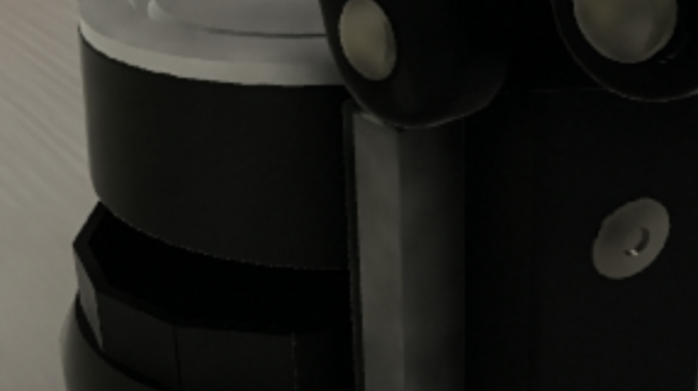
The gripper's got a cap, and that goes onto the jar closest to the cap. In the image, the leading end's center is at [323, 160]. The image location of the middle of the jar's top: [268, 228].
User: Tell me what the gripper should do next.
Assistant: Tilt the cap's top 3 degrees to the left, pivoting on its leading end. Shift the cap 4.9 mm to the left and 2.8 mm nearer to the camera. Then slide it straight on.
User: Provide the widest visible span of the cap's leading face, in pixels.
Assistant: 504 px
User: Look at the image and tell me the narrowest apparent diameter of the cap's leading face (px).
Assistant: 190 px
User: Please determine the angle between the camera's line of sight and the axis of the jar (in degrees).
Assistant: 61 degrees
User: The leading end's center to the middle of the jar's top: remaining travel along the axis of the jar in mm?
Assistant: 5.3 mm
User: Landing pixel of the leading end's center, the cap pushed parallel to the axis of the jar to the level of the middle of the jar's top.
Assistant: [325, 211]
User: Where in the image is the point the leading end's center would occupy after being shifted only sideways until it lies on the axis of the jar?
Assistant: [265, 176]
